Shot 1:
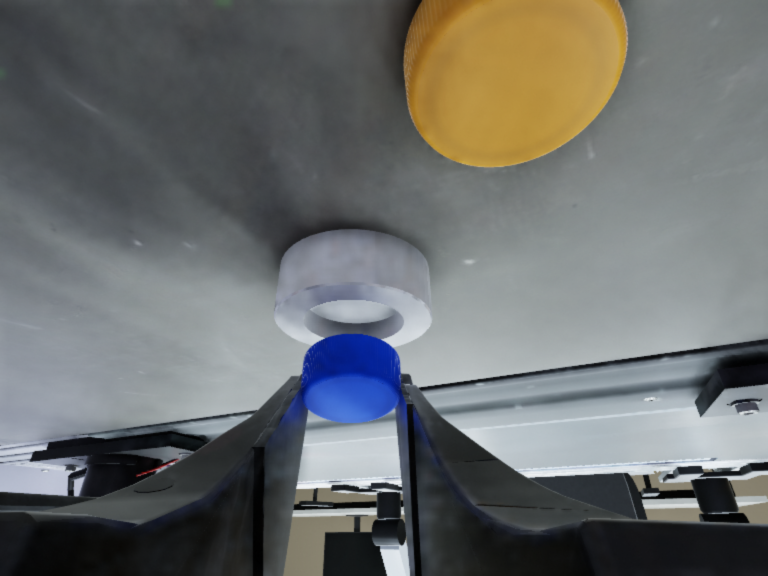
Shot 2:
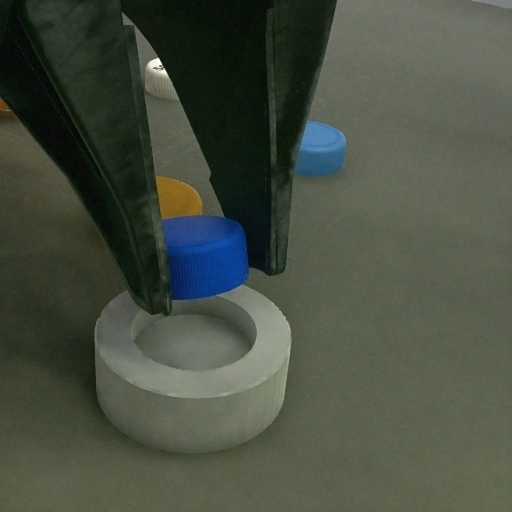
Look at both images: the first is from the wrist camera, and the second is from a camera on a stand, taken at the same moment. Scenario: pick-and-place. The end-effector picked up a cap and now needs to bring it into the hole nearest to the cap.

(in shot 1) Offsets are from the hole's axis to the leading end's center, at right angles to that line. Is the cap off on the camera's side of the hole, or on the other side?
the camera's side

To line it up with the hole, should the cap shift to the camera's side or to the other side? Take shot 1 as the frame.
the other side

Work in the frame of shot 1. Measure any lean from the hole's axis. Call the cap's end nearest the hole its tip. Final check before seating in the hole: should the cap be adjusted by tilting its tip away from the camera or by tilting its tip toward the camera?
It should be adjusted by tilting its tip 16° toward the camera.

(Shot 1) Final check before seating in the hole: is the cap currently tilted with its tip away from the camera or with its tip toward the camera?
It is tilted with its tip 16° away from the camera.

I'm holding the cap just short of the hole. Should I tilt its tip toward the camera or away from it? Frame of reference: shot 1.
Toward the camera.
